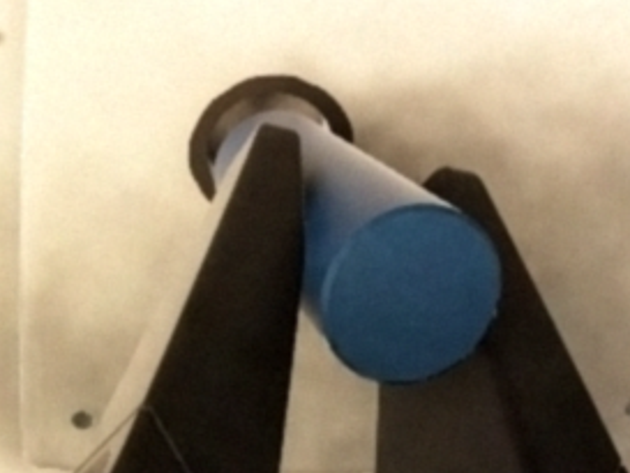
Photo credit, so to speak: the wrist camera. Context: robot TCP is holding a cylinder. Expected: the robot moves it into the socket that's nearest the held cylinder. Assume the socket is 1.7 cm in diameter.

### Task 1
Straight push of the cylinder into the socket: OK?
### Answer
No. Tilt the cylinder's tail end 8.8 degrees to the left and 7.0 degrees away from the viewer, pivoting on its leading end. Then push it straight in.
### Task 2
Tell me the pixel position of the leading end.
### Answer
[275, 171]
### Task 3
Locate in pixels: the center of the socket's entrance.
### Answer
[271, 153]
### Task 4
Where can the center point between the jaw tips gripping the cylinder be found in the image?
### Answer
[335, 168]
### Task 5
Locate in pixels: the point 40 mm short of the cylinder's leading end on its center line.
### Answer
[379, 266]
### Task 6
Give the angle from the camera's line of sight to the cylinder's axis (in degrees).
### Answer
18.7 degrees
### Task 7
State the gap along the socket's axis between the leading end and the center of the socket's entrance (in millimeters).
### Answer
6.5 mm
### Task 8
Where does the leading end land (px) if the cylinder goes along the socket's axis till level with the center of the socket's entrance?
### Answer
[268, 153]
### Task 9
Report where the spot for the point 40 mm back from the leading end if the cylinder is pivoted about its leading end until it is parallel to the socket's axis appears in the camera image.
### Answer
[331, 334]
